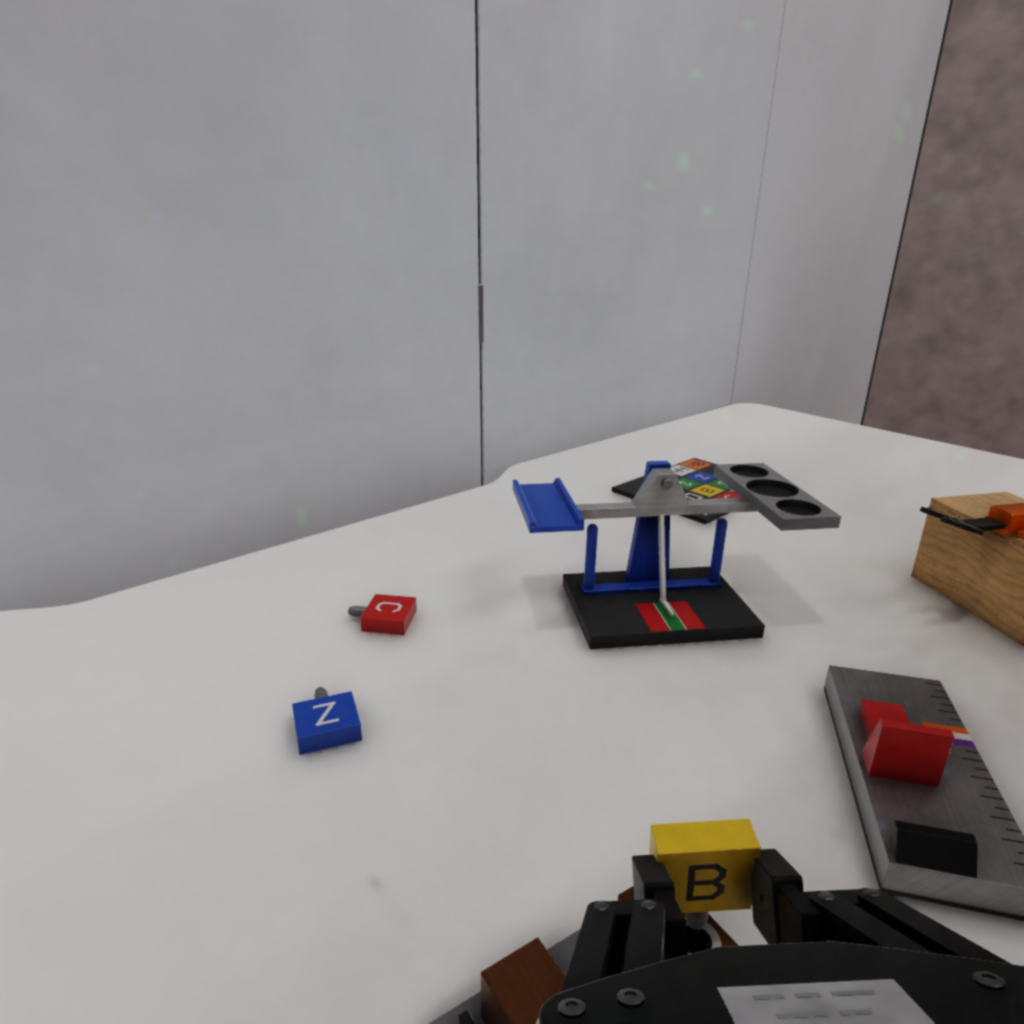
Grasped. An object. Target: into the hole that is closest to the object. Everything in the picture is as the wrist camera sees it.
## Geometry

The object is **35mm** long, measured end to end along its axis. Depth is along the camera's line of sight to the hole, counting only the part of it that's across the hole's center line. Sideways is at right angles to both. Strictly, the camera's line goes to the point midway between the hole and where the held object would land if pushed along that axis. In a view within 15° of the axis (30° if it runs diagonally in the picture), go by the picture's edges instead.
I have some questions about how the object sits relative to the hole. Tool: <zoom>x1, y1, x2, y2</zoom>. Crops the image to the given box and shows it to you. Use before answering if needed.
<zoom>590, 830, 760, 1000</zoom>
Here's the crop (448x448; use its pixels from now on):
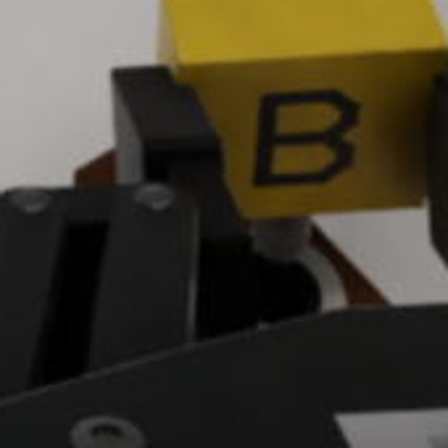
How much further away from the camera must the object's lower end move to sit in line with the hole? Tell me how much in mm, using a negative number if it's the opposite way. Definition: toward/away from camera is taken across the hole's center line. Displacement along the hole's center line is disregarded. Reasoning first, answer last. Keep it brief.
Leading end at [278, 244], hole at [277, 289]
Gap along the axis ≈ 2.1 mm
Pushed straight in, it lands at [276, 258]
Its miss has a component of 29.6 px away from the camera
Scale that way ≈ 8.4 px/mm
Offset = 29.6 / 8.4 = 3.5 mm
So: -3.5
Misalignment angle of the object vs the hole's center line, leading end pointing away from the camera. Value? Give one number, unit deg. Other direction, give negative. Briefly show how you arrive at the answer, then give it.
If it were straight, the object would be seen about 39° from end-on
It's seen about 35° from end-on
Its tail end leans 39 - 35 = 4° toward the camera, so its leading end points away from the camera
So: +4
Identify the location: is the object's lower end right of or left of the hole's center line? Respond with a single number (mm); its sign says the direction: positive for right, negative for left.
-0.7
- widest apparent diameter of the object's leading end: 54 px
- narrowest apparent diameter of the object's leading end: 44 px
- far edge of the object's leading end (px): [282, 222]
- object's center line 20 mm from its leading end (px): [291, 117]
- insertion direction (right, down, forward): [-0.01, 0.92, 0.39]
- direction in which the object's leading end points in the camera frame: [0.05, 0.90, 0.44]
